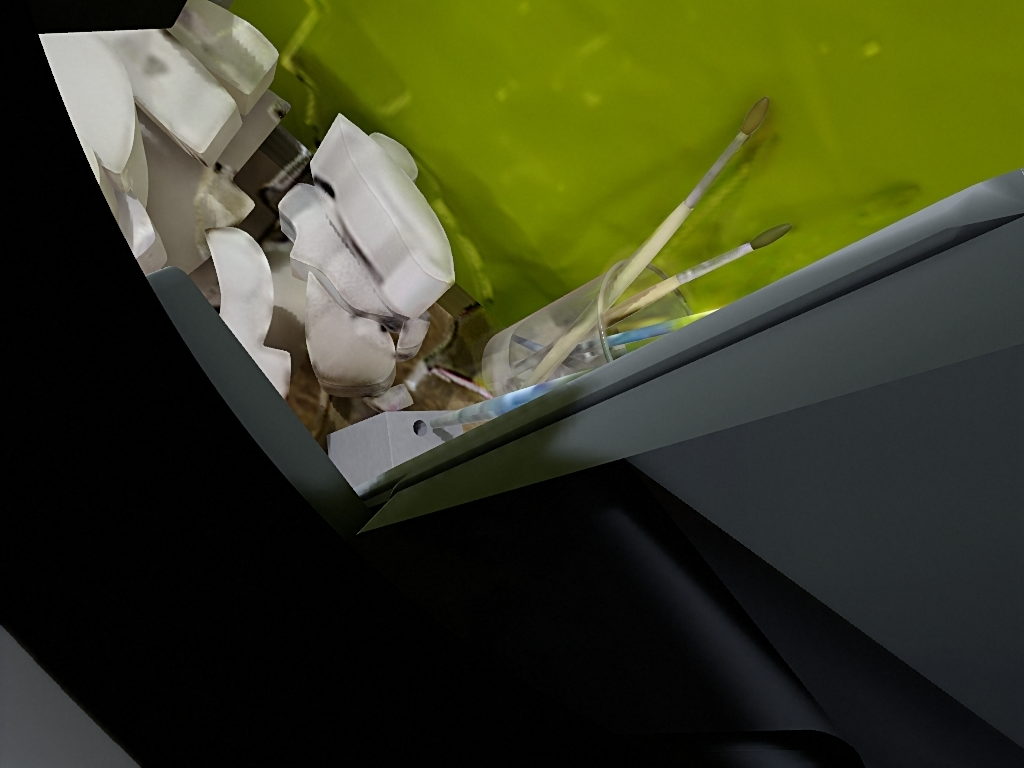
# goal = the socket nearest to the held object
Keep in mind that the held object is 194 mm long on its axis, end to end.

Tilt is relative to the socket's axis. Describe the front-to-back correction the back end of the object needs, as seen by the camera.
Leaning away from the camera
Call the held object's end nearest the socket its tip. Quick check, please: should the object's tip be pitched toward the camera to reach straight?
Yes
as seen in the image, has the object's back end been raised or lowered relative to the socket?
it's been lowered.
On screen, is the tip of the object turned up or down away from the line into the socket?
up
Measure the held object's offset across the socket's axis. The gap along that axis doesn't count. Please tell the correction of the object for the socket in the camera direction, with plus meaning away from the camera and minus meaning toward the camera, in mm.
-4 mm
